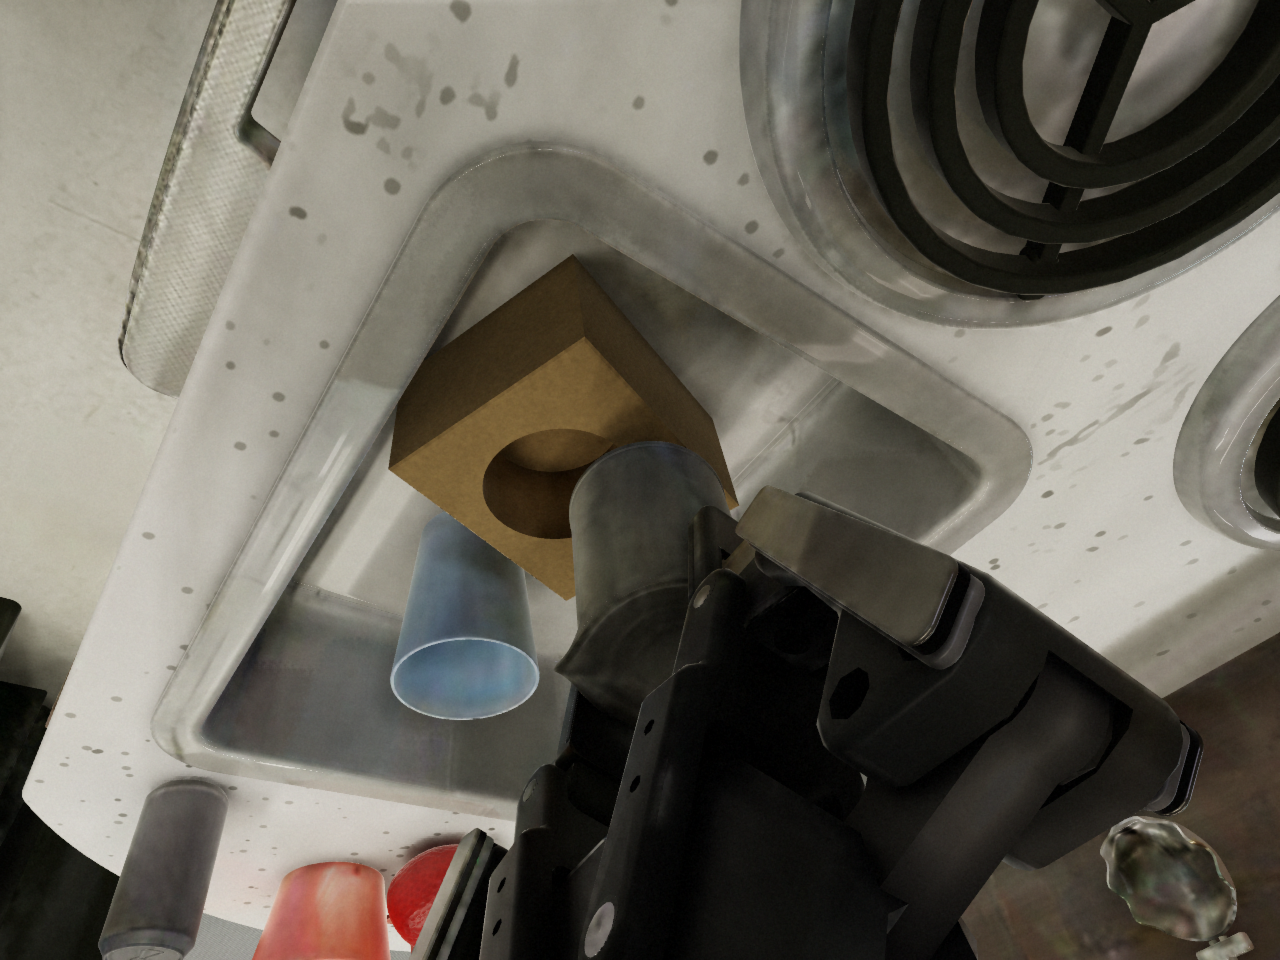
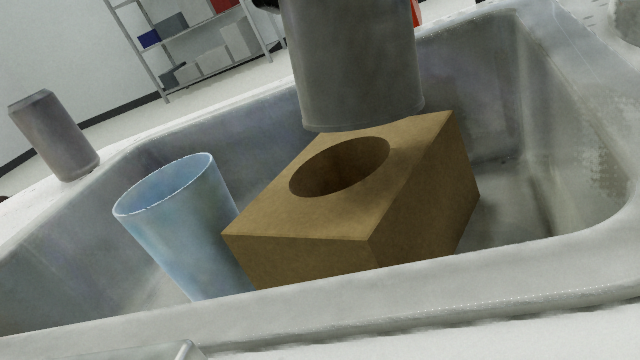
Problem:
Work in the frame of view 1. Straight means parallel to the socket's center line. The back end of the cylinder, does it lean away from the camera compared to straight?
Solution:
No
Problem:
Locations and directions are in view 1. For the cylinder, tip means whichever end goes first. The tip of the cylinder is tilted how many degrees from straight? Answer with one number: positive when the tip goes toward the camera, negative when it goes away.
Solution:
-14°
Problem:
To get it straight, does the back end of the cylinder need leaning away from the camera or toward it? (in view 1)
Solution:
Away from the camera
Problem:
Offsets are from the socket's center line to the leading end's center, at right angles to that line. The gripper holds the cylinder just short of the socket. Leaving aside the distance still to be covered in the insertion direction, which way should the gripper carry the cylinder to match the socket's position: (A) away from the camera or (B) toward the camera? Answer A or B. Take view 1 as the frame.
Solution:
A
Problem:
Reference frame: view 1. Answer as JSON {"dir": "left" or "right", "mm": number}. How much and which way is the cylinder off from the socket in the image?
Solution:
{"dir": "right", "mm": 24.3}
